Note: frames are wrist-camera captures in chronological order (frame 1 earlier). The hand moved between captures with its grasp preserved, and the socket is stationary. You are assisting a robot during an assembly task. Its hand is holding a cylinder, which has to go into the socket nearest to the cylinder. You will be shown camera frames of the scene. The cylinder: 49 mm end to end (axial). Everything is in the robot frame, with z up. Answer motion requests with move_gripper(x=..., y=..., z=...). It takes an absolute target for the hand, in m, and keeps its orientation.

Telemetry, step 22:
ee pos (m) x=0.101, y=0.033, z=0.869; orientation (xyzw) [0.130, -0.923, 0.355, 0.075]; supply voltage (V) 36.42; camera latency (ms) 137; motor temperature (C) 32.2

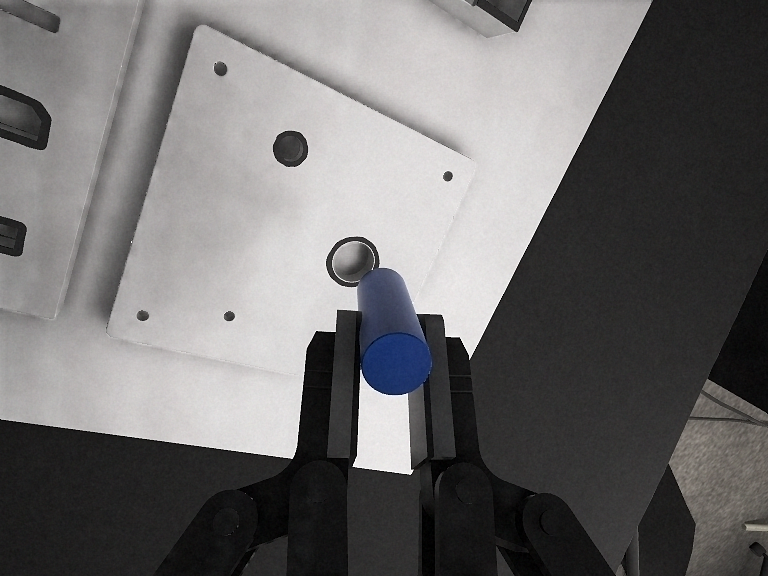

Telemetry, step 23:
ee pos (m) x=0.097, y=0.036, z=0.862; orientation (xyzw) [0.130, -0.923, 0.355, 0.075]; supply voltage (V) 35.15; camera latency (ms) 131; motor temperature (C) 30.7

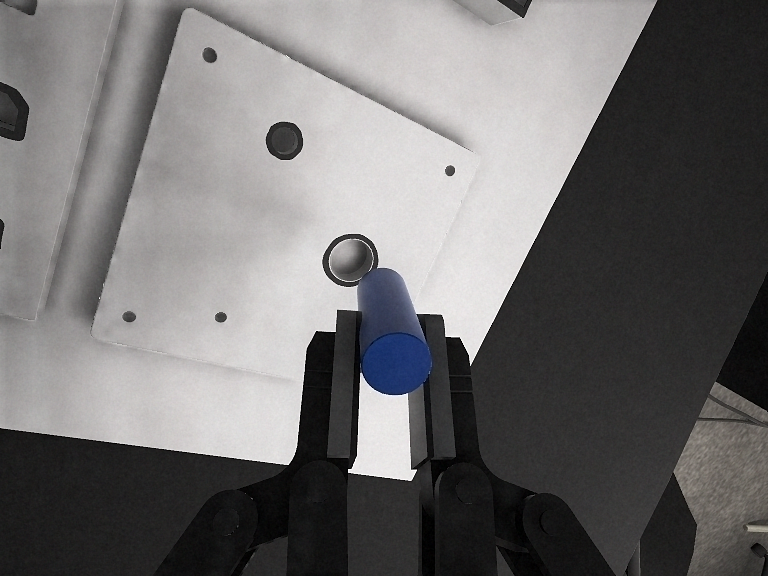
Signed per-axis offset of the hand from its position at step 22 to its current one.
x=-0.004, y=0.003, z=-0.007
